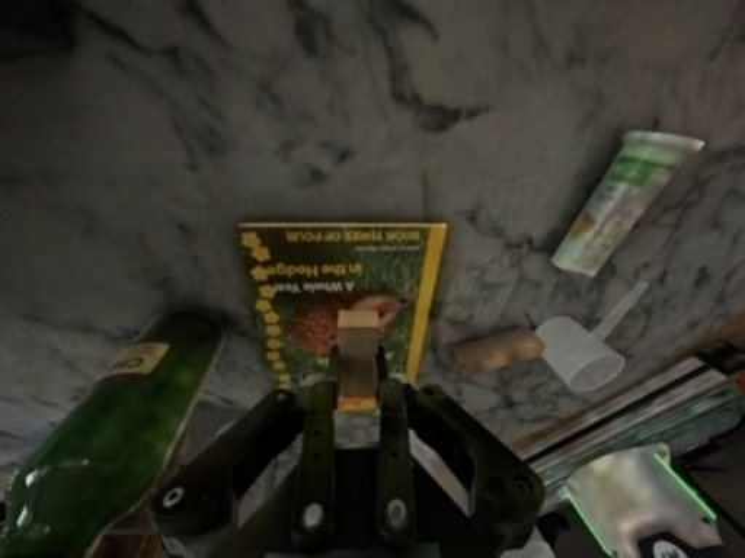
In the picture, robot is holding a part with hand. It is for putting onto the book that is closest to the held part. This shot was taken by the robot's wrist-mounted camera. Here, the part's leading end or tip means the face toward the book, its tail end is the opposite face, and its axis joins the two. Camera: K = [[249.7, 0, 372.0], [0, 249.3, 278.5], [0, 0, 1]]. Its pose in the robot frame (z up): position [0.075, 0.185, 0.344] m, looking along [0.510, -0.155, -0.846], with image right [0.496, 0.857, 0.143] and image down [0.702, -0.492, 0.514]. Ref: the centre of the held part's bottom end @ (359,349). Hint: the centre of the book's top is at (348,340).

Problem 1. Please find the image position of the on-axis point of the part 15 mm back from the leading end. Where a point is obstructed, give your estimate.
(358,366)
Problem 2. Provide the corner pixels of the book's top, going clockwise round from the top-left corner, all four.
(235,226), (448,226), (410,403), (281,417)
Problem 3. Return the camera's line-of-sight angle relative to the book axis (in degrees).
45.0°
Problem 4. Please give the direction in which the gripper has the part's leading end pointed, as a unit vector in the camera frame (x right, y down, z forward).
[-0.04, -0.54, 0.84]
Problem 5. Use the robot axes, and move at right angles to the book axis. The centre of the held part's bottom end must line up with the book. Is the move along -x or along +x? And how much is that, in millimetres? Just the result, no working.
+x, 6.1 mm
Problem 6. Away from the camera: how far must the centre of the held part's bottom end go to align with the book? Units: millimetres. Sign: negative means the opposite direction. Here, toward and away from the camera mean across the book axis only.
10.7
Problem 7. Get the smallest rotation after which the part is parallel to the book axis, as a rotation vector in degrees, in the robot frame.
[-6, 2, 0]
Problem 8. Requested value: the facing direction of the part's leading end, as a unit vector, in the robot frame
[0.03, 0.10, -0.99]
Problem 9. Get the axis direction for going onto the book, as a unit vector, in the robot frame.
[0.00, 0.00, -1.00]
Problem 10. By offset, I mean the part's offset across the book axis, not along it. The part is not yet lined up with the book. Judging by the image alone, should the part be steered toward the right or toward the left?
Toward the left
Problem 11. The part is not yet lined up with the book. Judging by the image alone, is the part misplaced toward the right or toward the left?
Toward the right
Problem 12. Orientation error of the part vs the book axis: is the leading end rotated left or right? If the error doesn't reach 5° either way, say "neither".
right
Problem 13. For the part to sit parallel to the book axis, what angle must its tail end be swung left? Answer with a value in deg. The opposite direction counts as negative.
-6.1
